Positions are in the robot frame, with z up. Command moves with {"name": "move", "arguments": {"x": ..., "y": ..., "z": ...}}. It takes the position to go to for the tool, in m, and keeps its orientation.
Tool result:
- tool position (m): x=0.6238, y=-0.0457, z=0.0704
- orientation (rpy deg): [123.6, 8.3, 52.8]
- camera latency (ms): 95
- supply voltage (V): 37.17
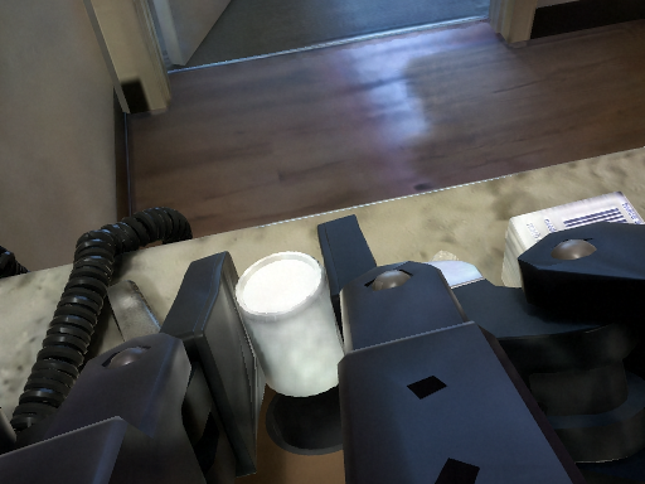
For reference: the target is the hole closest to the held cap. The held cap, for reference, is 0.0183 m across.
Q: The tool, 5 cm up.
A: {"name": "move", "arguments": {"x": 0.6238, "y": -0.0457, "z": 0.1204}}
